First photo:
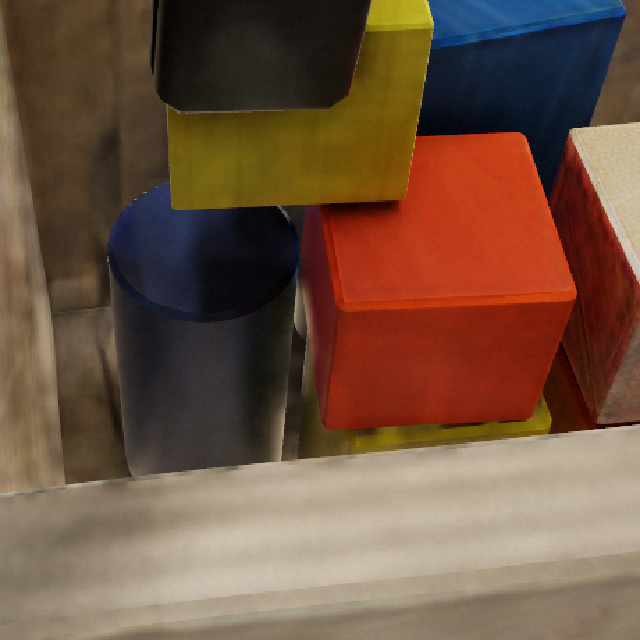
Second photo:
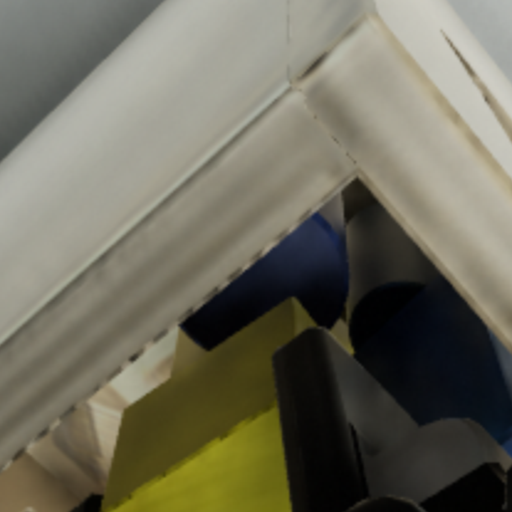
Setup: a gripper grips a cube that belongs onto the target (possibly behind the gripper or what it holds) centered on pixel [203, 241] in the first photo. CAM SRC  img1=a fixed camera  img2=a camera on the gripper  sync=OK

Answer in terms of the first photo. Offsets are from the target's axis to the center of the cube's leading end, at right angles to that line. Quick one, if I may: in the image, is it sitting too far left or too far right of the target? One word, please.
right

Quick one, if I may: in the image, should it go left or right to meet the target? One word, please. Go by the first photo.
left

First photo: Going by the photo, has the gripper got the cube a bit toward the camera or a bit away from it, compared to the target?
A bit toward the camera, 3.2 mm.

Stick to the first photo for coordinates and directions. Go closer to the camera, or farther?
Farther.

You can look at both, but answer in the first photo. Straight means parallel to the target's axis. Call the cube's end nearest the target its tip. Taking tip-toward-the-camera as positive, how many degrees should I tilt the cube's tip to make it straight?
-1.5 degrees

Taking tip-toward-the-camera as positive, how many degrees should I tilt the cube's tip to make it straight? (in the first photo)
-1.5 degrees
